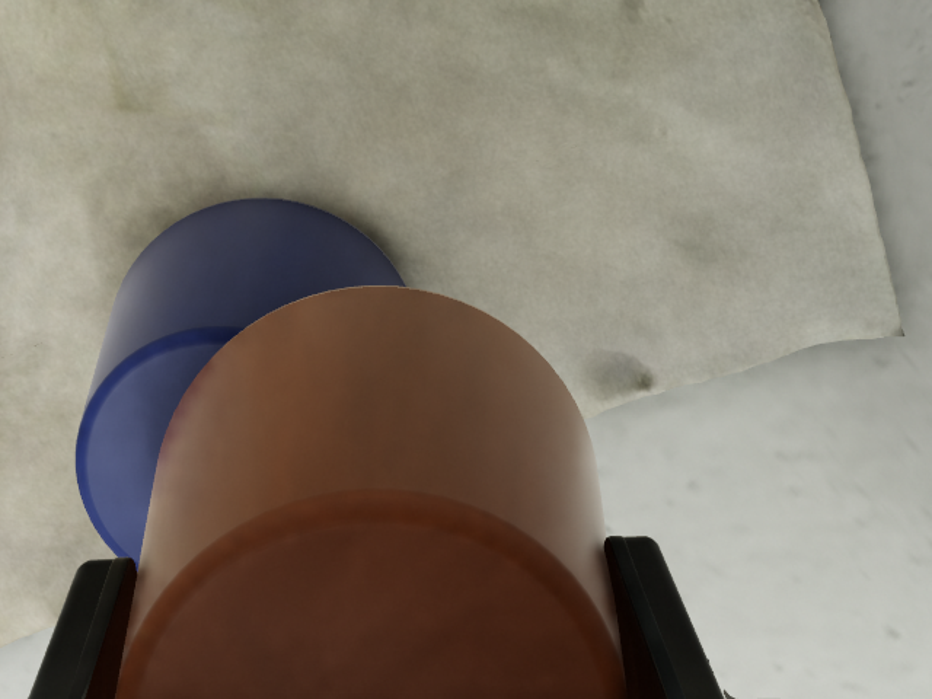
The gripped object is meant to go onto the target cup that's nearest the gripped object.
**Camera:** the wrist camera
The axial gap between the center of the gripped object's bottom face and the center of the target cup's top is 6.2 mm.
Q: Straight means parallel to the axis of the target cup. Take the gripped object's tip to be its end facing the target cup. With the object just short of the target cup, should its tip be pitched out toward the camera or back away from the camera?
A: Out toward the camera
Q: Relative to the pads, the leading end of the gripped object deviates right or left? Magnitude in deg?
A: 1° right
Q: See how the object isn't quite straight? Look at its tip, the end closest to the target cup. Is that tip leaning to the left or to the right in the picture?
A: Right
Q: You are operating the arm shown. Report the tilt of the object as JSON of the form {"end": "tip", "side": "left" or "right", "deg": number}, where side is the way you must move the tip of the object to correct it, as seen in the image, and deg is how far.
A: {"end": "tip", "side": "left", "deg": 2}
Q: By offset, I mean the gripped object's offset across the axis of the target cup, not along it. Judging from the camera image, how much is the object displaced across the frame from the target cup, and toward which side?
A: 28 mm toward the right
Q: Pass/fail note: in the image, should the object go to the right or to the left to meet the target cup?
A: To the left
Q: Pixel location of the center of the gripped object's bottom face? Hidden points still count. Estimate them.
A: [380, 502]
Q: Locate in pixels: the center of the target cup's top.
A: [224, 472]
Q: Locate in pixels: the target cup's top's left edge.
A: [75, 450]
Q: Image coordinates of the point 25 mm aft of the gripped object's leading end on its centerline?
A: [379, 551]
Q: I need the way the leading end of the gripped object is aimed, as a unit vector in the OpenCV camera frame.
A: [-0.07, -0.17, 0.98]
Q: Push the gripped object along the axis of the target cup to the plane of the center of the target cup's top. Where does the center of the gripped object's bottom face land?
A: [379, 488]
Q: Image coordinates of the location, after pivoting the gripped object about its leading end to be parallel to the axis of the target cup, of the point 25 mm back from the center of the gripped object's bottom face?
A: [380, 567]
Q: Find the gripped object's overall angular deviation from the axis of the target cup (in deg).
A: 6
